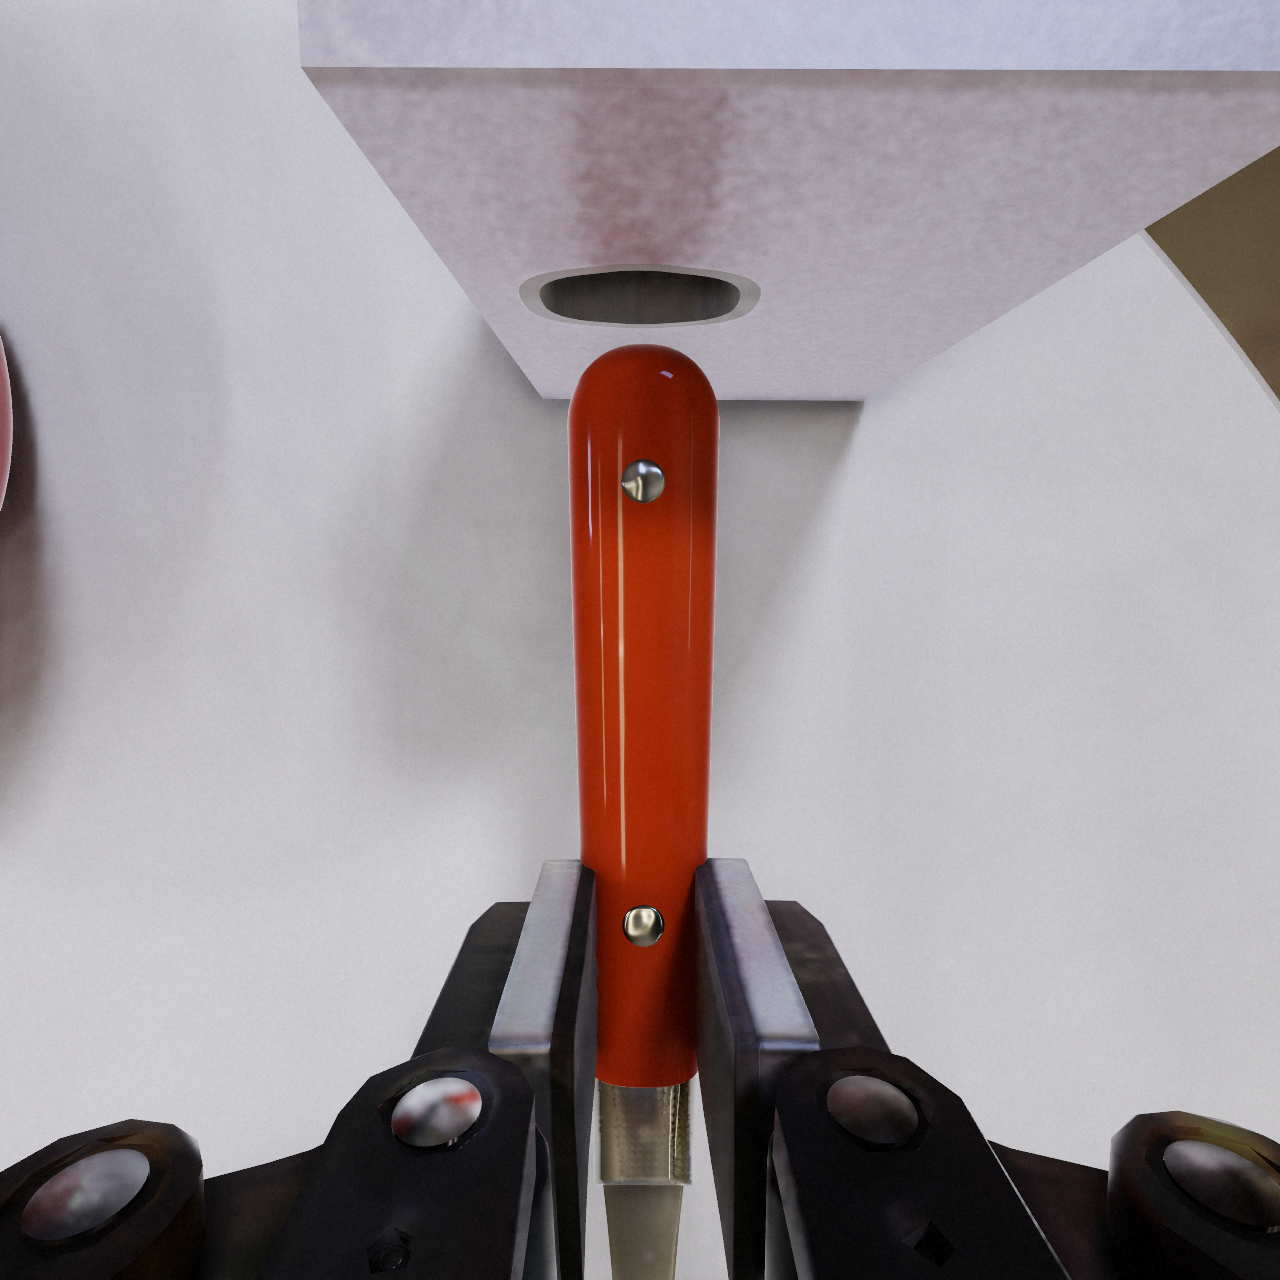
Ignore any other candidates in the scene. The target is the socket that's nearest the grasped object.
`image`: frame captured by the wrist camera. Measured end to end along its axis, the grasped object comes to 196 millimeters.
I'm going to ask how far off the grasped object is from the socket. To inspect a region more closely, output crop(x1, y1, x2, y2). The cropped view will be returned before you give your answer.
crop(300, 230, 1010, 940)
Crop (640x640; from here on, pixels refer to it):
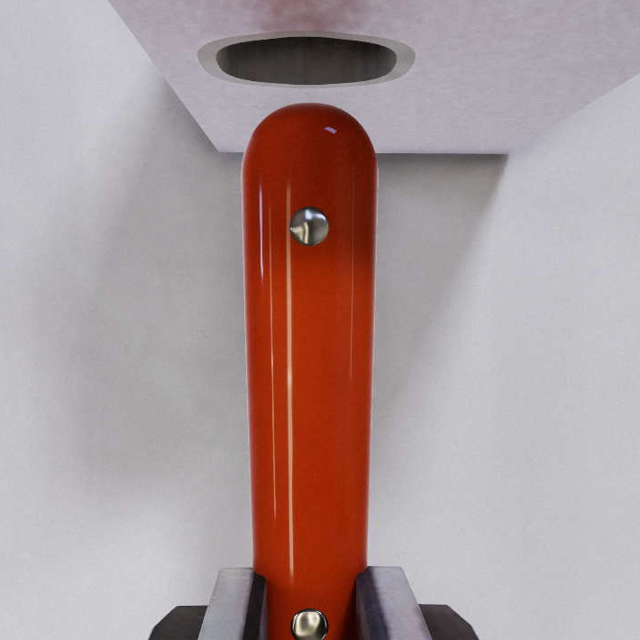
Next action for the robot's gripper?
Tilt the grasped object's rear end 5° to the far side, pivoting on its leading end. Then slide it straight in.
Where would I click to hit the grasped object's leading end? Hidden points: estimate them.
(309, 106)
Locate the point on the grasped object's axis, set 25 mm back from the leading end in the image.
(309, 298)
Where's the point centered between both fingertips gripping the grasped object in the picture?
(309, 634)
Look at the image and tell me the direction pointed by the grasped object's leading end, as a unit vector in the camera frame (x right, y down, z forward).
[0.00, -1.00, -0.05]
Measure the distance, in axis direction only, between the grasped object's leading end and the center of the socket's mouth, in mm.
5.4
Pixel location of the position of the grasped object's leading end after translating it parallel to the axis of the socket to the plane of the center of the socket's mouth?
(310, 62)
